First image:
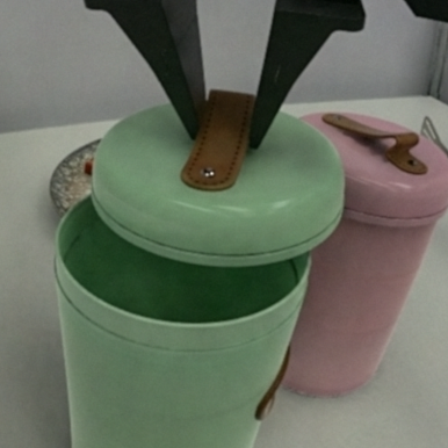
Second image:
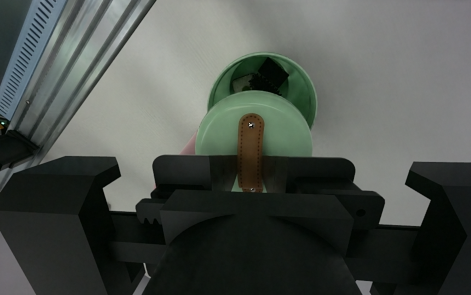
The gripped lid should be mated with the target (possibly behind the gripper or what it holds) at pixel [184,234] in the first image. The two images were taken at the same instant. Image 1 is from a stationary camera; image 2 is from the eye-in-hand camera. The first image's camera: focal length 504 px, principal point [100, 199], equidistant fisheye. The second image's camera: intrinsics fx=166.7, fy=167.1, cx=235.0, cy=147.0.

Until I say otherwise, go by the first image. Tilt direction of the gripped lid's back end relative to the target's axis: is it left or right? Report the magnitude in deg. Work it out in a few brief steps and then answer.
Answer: Leading end at [217, 185]
30 mm back along its center line: [221, 123]
If it were straight, that would be at [224, 122]
The difference has a component of 2.3 px left
At about 2.38 px/mm, that's 2.3 / 2.38 = 1.0 mm
Its back end leans asin(1.0 / 30) = 2° that way, so its leading end points right
Answer: left, 2 deg

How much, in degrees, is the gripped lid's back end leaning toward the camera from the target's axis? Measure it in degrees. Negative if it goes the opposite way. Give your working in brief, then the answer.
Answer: Leading end at [217, 185]
30 mm back along its center line: [221, 123]
If it were straight, that would be at [224, 122]
The difference has a component of 1.1 px toward the camera
At about 0.87 px/mm, that's 1.1 / 0.87 = 1.3 mm
Its back end leans asin(1.3 / 30) = 2° that way, so its leading end points away from the camera
Answer: 2

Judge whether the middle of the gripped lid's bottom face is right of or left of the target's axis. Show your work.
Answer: Leading end at [217, 185], target at [184, 234]
Gap along the axis ≈ 7.0 mm
Pushed straight on, it lands at [216, 198]
Its miss has a component of 28.2 px right
Scale that way ≈ 2.33 px/mm
Offset = 28.2 / 2.33 = 12.1 mm
Answer: right

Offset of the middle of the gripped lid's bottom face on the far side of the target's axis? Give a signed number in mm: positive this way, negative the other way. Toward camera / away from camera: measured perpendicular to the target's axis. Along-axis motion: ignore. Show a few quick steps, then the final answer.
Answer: The first image: leading end at [217, 185], target at [184, 234]
The second image: leading end at [251, 148], target at [259, 115]
Let g be the gap along the axis, d the offset away from the first image's camera, and s the offset to the right in the first image
s ≈ 12.1 mm
In the first image it looks 23.0 mm out along the axis: 0.83 g + 0.56 d - 0.02 s = 23.0
In the second image it looks 32.4 mm out along the axis: 0.3 g + 0.95 d + 0.06 s = 32.4
Solving: g = 7.0 mm, d = 31.1 mm
Answer: 31.1

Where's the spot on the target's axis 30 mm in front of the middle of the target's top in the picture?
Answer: [189, 167]

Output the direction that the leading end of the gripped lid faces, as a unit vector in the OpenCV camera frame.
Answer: [0.06, 0.84, 0.54]

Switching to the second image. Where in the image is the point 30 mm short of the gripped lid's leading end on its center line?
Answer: [252, 163]

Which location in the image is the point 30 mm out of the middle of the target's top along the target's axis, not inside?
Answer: [260, 126]

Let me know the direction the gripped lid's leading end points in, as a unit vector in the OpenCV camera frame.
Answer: [0.09, -0.43, 0.90]

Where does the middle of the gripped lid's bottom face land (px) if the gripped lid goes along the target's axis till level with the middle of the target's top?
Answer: [252, 145]
